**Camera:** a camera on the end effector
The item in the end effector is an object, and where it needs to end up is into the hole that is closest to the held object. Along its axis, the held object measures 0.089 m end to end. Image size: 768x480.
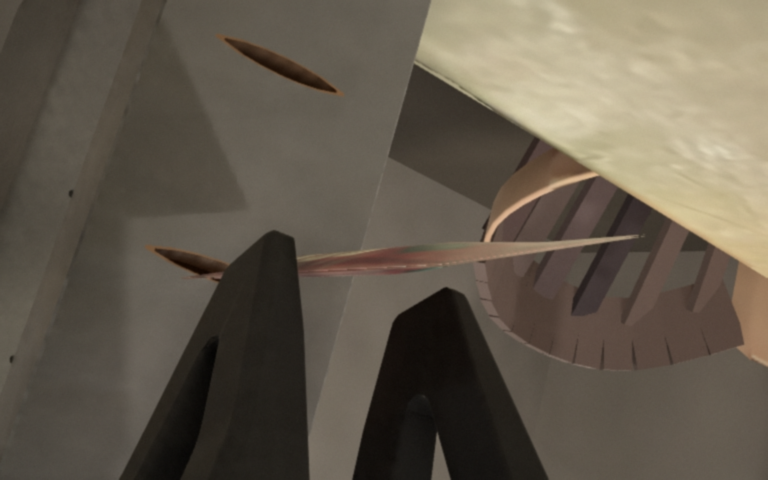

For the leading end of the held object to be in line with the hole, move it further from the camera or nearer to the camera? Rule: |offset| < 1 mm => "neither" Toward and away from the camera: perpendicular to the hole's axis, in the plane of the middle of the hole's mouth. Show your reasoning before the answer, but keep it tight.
Leading end at (238, 270), hole at (217, 271)
Gap along the axis ≈ 10.7 mm
Pushed straight in, it lands at (218, 272)
Its miss has a component of 0.5 px further from the camera
Scale that way ≈ 4.93 px/mm
Offset = 0.5 / 4.93 = 0.1 mm
=> neither
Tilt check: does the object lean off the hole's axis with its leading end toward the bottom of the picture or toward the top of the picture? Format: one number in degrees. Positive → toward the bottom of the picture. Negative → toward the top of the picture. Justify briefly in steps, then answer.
Leading end at (238, 270)
50 mm back along its center line: (368, 261)
If it were straight, that would be at (369, 257)
The difference has a component of 4.2 px toward the bottom of the picture
At about 7.35 px/mm, that's 4.2 / 7.35 = 0.6 mm
Its tail end leans asin(0.6 / 50) = 1° that way, so its leading end points toward the top of the picture
=> -1
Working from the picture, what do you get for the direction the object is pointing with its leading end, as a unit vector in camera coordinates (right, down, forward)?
[-0.50, 0.05, 0.87]
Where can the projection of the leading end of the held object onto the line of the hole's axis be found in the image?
(237, 269)
